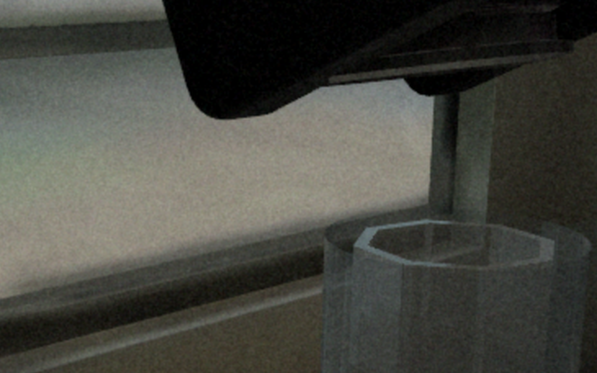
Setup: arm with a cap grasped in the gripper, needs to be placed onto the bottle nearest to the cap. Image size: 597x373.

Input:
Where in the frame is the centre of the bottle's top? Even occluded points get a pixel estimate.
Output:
(454, 243)

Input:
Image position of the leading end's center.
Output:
(419, 75)

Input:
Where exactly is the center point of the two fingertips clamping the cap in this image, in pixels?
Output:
(302, 6)

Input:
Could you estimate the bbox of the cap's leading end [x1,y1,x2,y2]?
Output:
[271, 57, 573, 91]

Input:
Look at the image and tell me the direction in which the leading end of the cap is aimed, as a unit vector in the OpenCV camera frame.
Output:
[0.11, 0.98, 0.15]

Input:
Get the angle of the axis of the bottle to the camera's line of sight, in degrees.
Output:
76 deg

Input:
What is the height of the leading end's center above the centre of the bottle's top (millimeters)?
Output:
18 mm

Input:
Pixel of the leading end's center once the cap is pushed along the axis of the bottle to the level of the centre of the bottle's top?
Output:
(409, 268)

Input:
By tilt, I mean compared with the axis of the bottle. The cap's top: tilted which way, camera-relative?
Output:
Away from the camera.

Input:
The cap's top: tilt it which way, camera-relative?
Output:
Toward the camera.

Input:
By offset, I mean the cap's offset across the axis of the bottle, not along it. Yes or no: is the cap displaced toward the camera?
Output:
Yes

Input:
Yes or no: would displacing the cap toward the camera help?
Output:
No

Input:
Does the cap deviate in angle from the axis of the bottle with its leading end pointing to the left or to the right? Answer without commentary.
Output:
right

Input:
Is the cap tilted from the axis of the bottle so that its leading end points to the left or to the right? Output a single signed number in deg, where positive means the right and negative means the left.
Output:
8

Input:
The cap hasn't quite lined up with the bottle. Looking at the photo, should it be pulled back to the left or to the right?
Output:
It should be pulled back to the right.

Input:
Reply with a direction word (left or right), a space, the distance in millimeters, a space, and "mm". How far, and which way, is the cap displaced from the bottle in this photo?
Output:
left 4 mm
